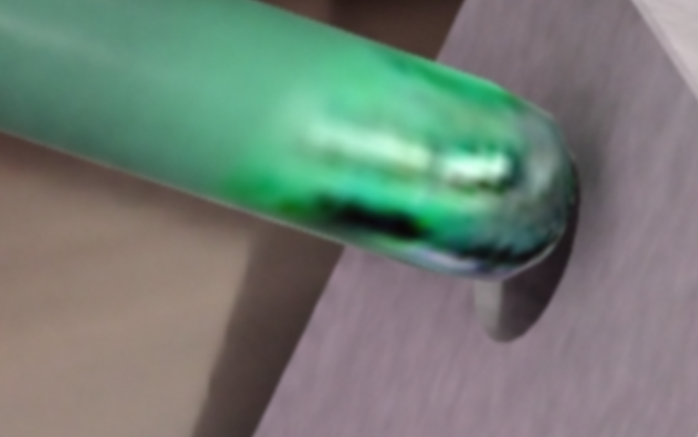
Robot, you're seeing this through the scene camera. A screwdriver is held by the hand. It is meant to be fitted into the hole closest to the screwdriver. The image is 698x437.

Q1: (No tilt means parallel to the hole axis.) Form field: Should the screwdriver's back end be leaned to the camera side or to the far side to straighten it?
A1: The back end should be leaned 3° to the far side.
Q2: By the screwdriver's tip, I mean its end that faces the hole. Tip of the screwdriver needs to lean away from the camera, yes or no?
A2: No
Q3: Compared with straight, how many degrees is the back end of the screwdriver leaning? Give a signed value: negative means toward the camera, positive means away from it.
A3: -3°
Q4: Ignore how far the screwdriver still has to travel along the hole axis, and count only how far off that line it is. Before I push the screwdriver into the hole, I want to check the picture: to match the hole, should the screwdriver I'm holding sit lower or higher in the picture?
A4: lower
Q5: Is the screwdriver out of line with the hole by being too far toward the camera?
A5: Yes
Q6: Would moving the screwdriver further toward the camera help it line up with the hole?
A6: No
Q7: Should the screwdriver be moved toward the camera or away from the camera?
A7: away from the camera
